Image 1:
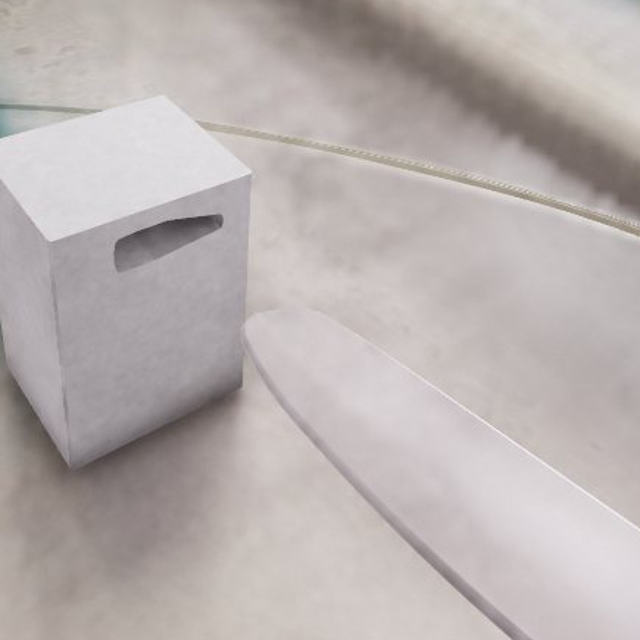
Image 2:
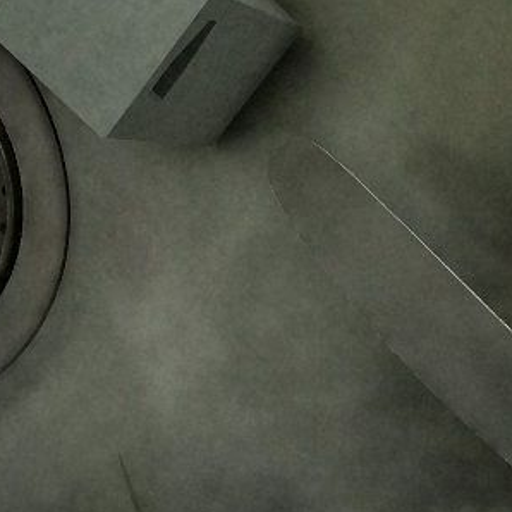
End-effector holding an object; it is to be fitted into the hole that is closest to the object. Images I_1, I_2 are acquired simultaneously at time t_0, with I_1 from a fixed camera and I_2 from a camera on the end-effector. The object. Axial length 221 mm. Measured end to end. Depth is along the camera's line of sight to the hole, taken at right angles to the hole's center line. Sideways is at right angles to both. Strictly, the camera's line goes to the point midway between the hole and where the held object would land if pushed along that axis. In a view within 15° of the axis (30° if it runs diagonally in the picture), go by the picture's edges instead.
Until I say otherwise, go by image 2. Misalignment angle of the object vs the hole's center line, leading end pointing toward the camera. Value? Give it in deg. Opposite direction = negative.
-11
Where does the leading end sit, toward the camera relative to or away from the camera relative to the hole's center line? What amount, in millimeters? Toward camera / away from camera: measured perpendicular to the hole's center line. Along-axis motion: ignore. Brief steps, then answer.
Image 2: leading end at (273, 149), hole at (181, 61)
Image 1: leading end at (258, 314), hole at (170, 237)
Let g be the gap along the axis, d the offset away from image 2's camera, and s the offset downward in image 2
s ≈ 0.1 mm
In image 2 it looks 21.9 mm out along the axis: 0.93 g + 0.36 d = 21.9
In image 1 it looks 1.5 mm across the axis (right is positive): -0.7 d - 0.72 s = 1.5
Solving: g = 24.4 mm, d = -2.2 mm
Final answer: toward, 2.2 mm
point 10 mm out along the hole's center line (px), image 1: (202, 271)
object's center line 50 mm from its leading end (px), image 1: (541, 527)
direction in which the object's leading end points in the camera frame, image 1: [-0.61, -0.28, 0.75]
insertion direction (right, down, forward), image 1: [-0.59, -0.45, 0.67]
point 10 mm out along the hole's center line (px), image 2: (220, 98)
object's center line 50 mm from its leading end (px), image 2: (455, 332)
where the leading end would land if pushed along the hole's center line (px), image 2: (177, 58)
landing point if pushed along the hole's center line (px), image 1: (172, 224)
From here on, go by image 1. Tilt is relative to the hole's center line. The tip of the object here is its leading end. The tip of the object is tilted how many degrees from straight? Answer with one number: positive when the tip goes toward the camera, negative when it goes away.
-9°
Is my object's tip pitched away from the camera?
Yes.
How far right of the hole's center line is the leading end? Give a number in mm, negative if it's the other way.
1.6
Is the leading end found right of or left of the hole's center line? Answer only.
right
